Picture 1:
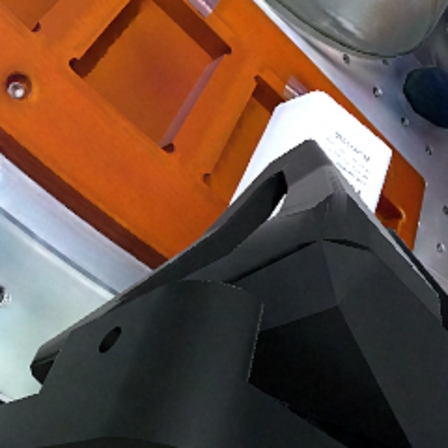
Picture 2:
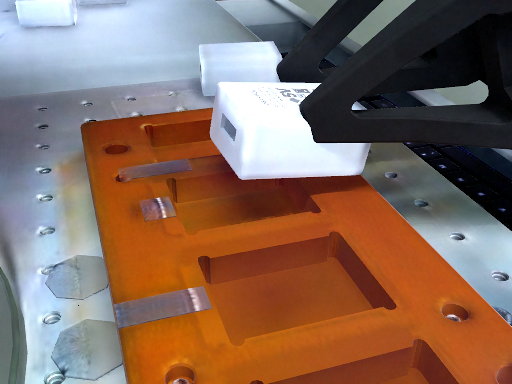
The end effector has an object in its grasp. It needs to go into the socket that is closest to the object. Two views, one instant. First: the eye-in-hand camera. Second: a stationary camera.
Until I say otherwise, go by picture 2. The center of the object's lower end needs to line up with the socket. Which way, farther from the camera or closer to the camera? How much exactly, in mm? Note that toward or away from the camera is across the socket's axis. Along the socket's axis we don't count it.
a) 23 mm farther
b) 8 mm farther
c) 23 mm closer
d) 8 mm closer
d
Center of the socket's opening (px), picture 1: (272,159)

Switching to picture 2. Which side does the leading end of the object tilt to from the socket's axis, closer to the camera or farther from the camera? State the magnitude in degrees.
Closer, 1.4 degrees

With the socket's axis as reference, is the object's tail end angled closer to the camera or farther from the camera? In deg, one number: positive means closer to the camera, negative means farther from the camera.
-1.4
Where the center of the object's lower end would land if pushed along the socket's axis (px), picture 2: (281,184)

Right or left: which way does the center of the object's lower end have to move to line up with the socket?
Left
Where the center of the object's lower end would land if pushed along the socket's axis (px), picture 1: (260,204)
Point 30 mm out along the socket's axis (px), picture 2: (240,117)
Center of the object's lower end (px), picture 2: (282,157)

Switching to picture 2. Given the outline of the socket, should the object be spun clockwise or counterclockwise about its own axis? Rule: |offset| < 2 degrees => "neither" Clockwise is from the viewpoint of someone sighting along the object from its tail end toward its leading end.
Clockwise

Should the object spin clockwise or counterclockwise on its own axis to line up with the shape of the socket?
Clockwise
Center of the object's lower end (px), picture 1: (285,198)
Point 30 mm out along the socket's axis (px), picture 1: (340,134)
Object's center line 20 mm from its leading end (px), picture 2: (294,105)
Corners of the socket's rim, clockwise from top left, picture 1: (257,72), (328,141), (289,251), (200,181)

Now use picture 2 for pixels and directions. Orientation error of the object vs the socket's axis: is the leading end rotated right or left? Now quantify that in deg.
Left, 9.7 degrees

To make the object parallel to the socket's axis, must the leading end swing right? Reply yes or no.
Yes
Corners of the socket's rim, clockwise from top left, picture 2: (164,179), (283,161), (323,212), (186,236)
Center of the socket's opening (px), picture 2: (240,195)

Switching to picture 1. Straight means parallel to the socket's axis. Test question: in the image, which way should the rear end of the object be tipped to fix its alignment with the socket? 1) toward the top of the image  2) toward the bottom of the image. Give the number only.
1

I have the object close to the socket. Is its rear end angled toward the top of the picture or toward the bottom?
Bottom

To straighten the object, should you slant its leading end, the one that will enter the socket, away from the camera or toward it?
toward

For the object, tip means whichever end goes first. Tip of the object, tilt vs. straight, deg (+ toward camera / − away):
-8.6°
